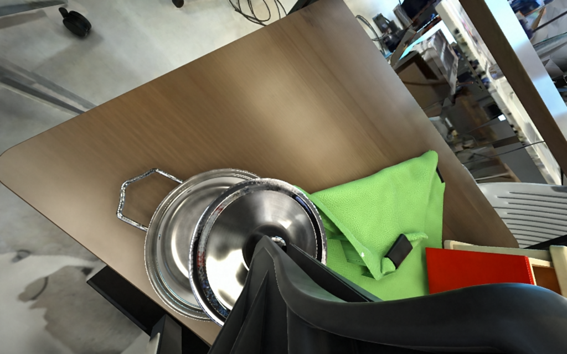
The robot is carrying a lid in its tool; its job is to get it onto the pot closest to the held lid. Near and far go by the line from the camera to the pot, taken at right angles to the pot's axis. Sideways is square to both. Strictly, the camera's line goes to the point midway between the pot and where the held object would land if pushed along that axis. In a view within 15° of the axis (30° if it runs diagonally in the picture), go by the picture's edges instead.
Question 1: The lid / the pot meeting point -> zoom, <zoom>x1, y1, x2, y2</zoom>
<zoom>60, 14, 400, 354</zoom>
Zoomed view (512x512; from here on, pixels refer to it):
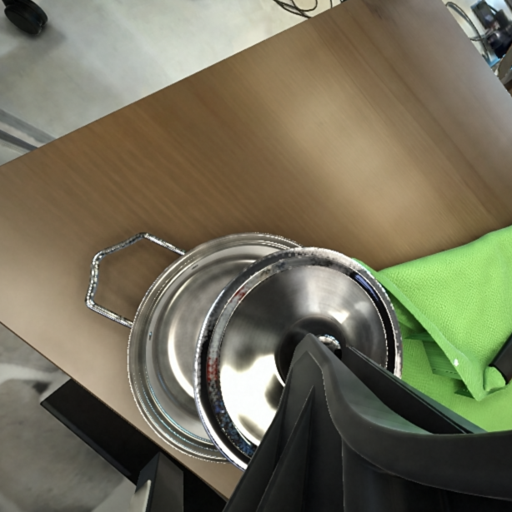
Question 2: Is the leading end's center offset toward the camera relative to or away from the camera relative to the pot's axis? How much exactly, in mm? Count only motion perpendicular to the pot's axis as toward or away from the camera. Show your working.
Leading end at (312,353), pot at (258,336)
Gap along the axis ≈ 10.2 mm
Pushed straight on, it lands at (305,351)
Its miss has a component of 48.4 px away from the camera
Scale that way ≈ 2.04 px/mm
Offset = 48.4 / 2.04 = 23.7 mm
Final answer: away, 23.7 mm
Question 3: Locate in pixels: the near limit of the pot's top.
(138,306)
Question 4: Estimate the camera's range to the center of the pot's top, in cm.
14.5 cm
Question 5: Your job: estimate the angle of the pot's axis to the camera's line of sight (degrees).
13 degrees
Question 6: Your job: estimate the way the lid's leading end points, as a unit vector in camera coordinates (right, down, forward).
[-0.44, 0.21, 0.87]
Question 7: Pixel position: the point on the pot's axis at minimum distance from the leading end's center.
(263,338)
